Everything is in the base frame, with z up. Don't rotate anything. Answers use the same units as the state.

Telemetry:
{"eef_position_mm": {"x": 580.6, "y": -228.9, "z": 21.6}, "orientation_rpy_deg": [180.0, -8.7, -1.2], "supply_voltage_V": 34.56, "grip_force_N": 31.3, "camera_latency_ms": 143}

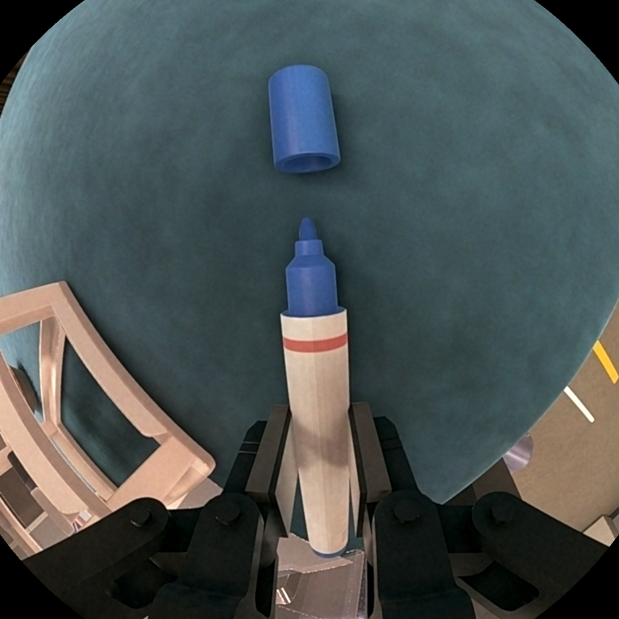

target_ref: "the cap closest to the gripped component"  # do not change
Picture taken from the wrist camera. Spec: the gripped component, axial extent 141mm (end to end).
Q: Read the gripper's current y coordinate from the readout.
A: -228.9
